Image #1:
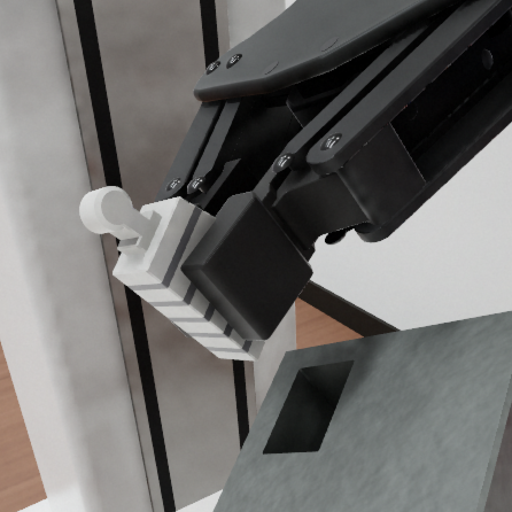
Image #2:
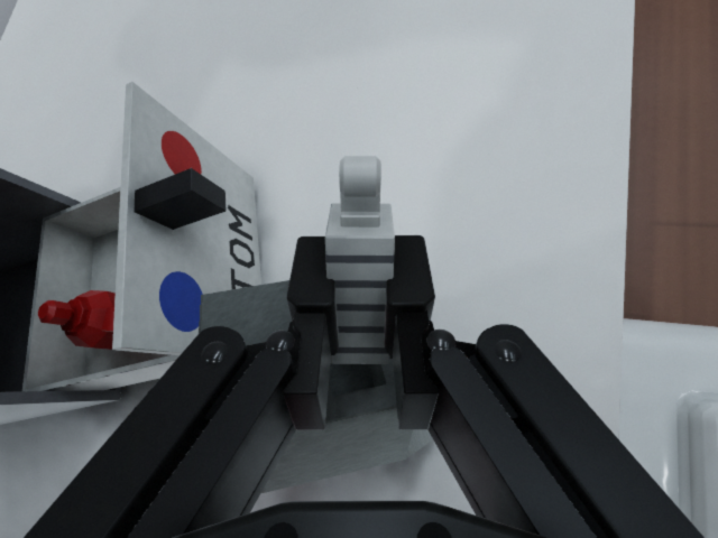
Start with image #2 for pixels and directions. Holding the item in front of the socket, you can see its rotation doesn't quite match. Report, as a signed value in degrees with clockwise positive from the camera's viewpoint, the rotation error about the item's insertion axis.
+13 degrees
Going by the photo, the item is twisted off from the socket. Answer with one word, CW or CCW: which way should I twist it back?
CCW
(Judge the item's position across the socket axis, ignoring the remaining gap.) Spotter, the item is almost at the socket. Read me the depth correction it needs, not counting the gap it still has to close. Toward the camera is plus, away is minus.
-7 mm
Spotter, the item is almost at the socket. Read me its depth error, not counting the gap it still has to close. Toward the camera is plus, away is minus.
+7 mm
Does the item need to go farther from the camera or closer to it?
Farther from the camera, by 7 mm.
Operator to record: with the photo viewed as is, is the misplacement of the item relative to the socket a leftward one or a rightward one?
Rightward
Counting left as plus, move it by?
2 mm
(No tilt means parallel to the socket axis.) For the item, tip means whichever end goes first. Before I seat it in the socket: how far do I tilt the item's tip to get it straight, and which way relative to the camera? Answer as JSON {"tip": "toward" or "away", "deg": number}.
{"tip": "away", "deg": 14}
